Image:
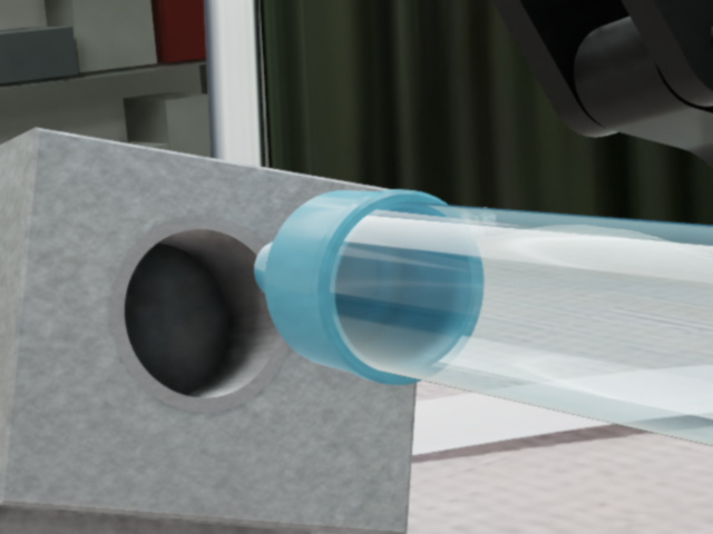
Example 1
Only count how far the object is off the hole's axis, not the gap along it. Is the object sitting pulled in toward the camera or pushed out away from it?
Pushed out away from the camera, 5.9 mm.
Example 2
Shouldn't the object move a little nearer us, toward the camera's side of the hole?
Yes
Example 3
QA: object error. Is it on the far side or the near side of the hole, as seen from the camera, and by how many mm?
Far side, 5.9 mm
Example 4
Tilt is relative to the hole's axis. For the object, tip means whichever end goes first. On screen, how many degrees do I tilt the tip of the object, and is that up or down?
10°, down
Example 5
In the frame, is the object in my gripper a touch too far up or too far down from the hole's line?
up
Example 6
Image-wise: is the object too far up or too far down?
Too far up
